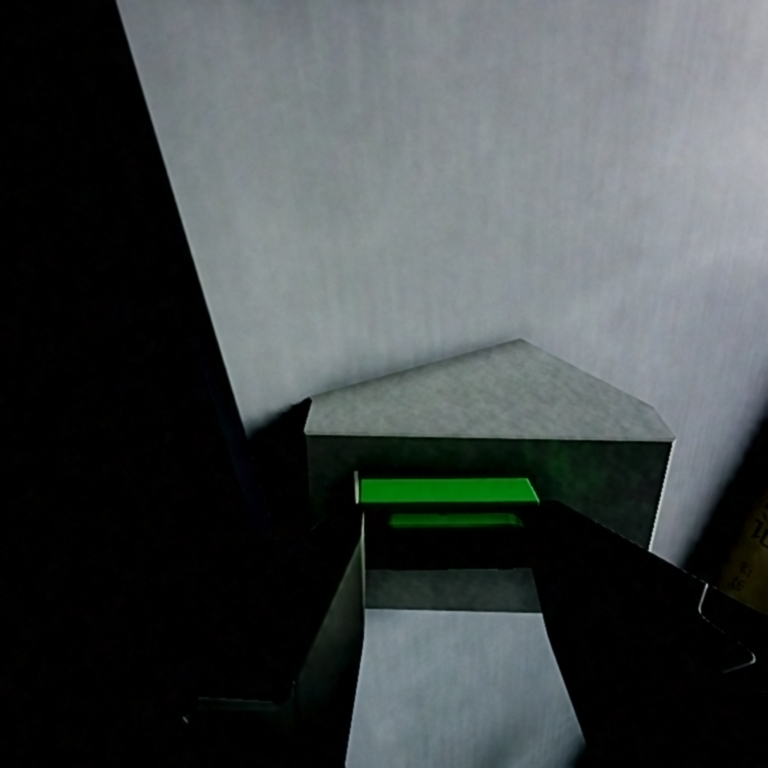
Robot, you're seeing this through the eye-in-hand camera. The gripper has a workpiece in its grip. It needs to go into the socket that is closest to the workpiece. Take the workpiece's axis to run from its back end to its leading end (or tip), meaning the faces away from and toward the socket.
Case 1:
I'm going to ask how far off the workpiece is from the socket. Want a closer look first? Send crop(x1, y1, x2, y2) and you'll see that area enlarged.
crop(240, 300, 580, 640)
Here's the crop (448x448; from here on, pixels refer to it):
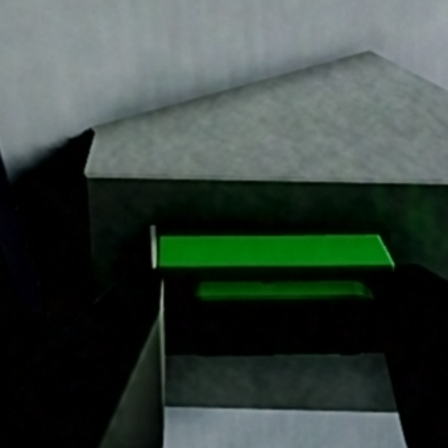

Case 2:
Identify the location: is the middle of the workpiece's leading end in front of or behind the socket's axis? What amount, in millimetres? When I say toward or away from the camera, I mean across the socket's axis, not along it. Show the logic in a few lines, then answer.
Leading end at (269, 276), socket at (269, 279)
Gap along the axis ≈ 6.7 mm
Pushed straight in, it lands at (266, 248)
Its miss has a component of 31.6 px toward the viewer
Scale that way ≈ 5.85 px/mm
Offset = 31.6 / 5.85 = 5.4 mm
So: in front, 5.4 mm

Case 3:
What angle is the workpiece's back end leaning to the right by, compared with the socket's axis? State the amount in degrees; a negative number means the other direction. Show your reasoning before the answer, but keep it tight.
Leading end at (269, 276)
10 mm back along its center line: (277, 319)
If it were straight, that would be at (273, 326)
The difference has a component of 4.3 px to the right
At about 8.21 px/mm, that's 4.3 / 8.21 = 0.5 mm
Its back end leans asin(0.5 / 10) = 3° that way, so its leading end points to the left
So: 3

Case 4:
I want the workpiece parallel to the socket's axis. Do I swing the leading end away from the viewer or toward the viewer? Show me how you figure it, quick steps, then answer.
Leading end at (269, 276)
10 mm back along its center line: (277, 319)
If it were straight, that would be at (273, 326)
The difference has a component of 6.7 px toward the viewer
At about 6.52 px/mm, that's 6.7 / 6.52 = 1.0 mm
Its back end leans asin(1.0 / 10) = 6° that way, so its leading end points away from the viewer
So: toward

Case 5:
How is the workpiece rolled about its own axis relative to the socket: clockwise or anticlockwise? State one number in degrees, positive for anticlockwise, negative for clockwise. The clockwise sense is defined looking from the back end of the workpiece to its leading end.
1

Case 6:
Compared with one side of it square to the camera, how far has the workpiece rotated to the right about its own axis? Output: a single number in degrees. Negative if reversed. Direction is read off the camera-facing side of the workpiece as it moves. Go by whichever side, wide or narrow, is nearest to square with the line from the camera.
11

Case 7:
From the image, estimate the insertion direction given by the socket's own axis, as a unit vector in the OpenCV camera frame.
[0.03, -0.43, 0.90]
